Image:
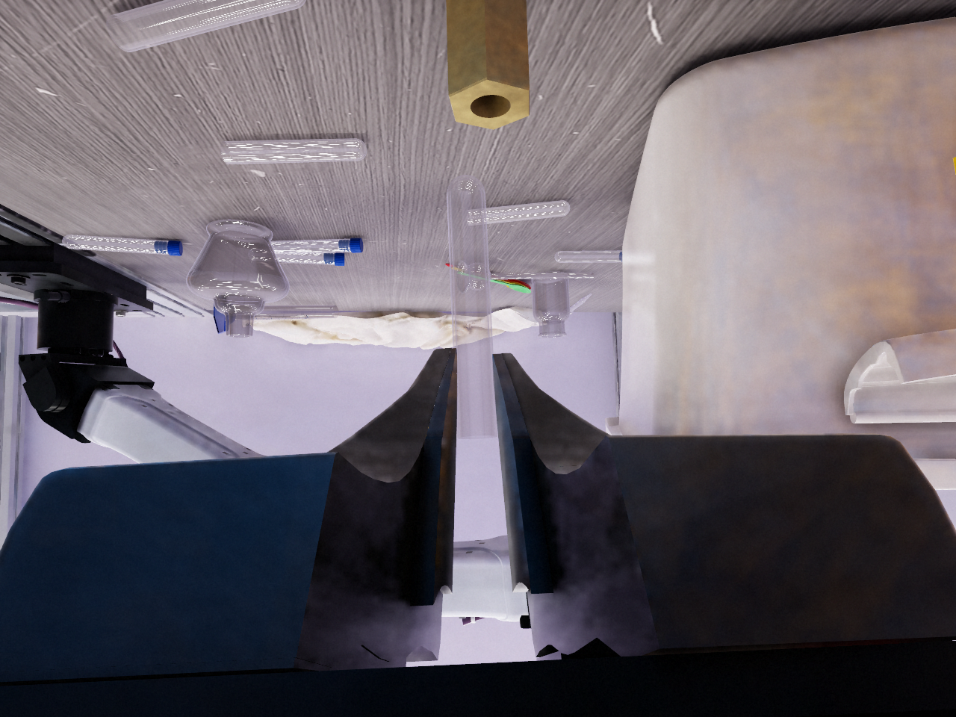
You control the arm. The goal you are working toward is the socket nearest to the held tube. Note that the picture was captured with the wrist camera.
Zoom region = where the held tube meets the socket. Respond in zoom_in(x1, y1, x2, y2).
zoom_in(310, 20, 650, 360)
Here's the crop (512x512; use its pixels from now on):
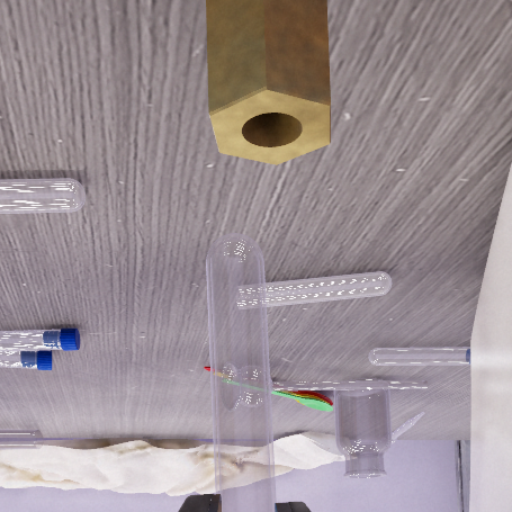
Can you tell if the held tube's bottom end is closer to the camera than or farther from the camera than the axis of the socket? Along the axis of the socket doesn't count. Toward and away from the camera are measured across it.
Closer
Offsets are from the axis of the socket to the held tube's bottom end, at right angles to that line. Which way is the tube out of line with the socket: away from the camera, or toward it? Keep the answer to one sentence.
It is out of line toward the camera.
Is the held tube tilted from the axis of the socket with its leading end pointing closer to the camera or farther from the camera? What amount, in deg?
0°
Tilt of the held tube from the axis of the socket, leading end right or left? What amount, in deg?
1° left
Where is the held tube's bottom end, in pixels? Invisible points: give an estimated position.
(233, 235)
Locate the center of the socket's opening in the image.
(272, 130)
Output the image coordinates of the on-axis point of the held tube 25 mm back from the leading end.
(239, 358)
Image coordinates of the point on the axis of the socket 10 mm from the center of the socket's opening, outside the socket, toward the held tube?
(273, 177)
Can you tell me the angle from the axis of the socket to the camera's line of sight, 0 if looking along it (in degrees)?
59
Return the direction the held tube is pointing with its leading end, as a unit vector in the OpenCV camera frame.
[-0.05, -1.00, 0.07]
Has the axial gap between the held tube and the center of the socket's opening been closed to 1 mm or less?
No
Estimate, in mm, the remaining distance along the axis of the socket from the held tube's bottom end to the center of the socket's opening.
23.9 mm
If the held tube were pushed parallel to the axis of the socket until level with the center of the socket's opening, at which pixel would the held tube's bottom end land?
(230, 121)
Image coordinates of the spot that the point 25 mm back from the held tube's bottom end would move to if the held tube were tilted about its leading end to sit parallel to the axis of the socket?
(237, 357)
